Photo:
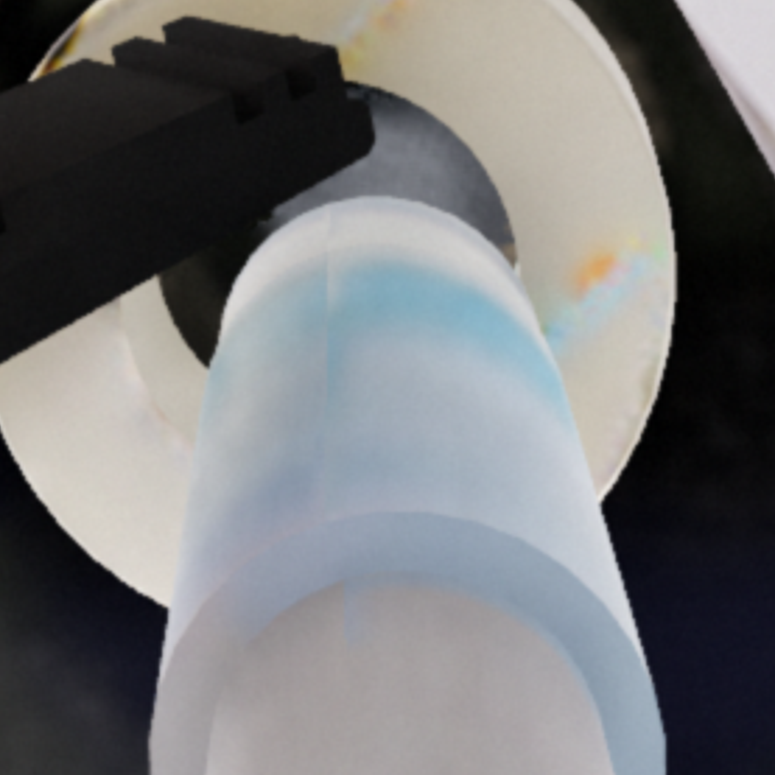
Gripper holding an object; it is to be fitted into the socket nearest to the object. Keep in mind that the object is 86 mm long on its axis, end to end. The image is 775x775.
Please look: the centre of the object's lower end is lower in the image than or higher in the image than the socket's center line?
lower
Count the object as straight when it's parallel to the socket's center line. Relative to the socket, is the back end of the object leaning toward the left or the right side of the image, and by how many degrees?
Toward the right side, 4 degrees
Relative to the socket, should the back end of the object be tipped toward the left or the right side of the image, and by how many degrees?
Toward the left side, 4 degrees
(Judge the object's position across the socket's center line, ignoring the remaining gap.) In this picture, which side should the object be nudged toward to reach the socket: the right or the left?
It should be nudged toward the left.
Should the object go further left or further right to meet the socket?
left
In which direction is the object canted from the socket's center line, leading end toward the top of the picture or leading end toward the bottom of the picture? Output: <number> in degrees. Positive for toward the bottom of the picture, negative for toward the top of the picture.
-1
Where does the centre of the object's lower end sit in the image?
[380, 355]
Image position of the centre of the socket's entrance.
[317, 285]
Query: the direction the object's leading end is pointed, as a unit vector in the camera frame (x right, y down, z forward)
[-0.01, -0.07, 1.00]
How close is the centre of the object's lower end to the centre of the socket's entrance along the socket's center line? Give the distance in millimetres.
Unclear when looking along the axis: probably 0 to 8 mm. A side view would help.
